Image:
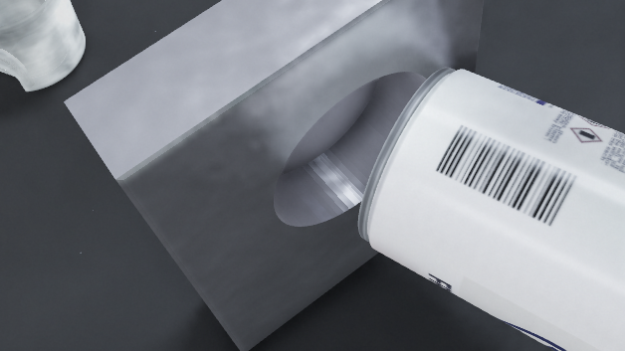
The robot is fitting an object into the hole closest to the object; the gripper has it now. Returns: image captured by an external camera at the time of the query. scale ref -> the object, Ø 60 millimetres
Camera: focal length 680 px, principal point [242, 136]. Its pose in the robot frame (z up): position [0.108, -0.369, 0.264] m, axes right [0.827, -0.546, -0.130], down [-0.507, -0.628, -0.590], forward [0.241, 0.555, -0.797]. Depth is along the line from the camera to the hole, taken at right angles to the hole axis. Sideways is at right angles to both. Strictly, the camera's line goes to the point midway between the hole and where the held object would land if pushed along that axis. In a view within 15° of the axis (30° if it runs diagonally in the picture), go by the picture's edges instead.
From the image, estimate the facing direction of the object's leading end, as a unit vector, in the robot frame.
[-0.34, 0.94, 0.00]
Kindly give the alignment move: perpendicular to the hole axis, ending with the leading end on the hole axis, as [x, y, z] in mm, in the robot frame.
[-11.6, 0.0, -0.5]
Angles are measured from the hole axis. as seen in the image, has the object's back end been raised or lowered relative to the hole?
it's been raised.
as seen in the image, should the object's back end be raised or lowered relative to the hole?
it should be lowered.
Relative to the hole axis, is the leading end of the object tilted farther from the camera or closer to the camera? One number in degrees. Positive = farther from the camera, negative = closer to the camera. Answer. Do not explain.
-8.8
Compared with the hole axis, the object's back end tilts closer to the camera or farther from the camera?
Farther
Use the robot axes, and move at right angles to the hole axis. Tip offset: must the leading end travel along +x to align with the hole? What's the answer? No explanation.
No
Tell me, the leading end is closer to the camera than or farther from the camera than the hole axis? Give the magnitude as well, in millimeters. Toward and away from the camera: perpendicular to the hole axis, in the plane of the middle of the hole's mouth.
Farther, 4.5 mm
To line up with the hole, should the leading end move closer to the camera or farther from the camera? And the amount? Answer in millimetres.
Closer, 4.5 mm
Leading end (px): [406, 154]
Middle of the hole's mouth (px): [355, 154]
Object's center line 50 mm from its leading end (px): [571, 233]
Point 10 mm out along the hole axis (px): [377, 175]
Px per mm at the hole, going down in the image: 3.2
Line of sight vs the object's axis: 76.7 degrees
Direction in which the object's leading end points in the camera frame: [-0.79, -0.42, 0.44]
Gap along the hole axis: 9.9 mm
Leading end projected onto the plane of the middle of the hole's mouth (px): [385, 134]
